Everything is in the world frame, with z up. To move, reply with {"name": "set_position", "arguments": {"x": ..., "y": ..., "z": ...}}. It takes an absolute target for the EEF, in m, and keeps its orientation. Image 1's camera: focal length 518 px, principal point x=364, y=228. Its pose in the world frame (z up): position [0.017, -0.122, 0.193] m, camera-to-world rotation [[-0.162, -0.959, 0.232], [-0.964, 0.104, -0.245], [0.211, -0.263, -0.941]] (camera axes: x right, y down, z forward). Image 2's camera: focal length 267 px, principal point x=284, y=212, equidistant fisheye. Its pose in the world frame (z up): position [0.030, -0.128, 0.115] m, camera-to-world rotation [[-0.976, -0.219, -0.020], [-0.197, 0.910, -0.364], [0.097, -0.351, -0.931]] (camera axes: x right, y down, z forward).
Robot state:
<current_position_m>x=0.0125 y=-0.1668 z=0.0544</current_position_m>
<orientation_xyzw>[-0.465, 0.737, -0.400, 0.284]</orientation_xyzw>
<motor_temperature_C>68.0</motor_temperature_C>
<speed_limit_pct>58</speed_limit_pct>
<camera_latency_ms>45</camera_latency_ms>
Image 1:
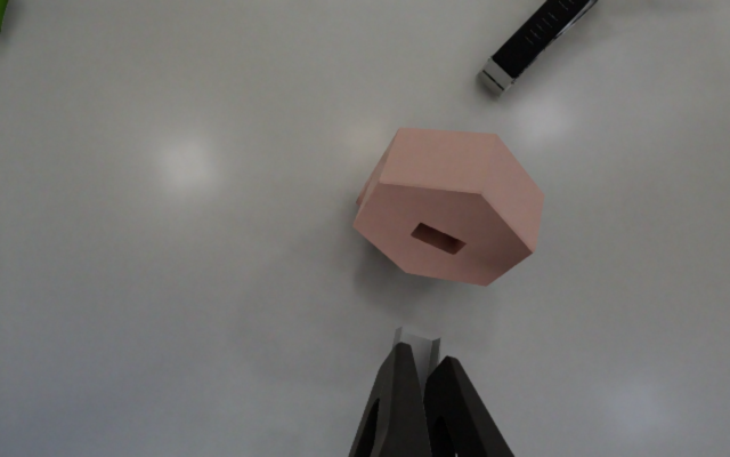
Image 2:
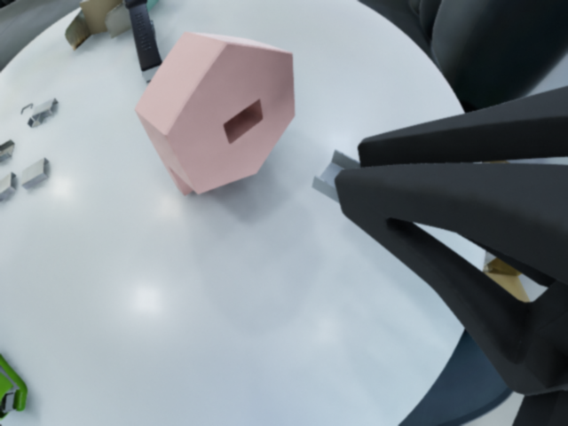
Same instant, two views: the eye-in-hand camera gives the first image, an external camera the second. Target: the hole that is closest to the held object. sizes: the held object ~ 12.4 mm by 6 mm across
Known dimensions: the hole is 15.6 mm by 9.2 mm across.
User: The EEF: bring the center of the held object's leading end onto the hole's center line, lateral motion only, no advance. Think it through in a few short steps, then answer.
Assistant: Now at x=0.0125 y=-0.1668 z=0.0544
Move by x=0.0025 y=0.0025 z=0.0041
x: 0.0125 + 0.0025 = 0.0150
y: -0.1668 + 0.0025 = -0.1643
z: 0.0544 + 0.0041 = 0.0585
Answer: {"name": "set_position", "arguments": {"x": 0.0150, "y": -0.1643, "z": 0.0585}}
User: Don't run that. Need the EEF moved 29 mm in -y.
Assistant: {"name": "set_position", "arguments": {"x": 0.0125, "y": -0.1958, "z": 0.0544}}
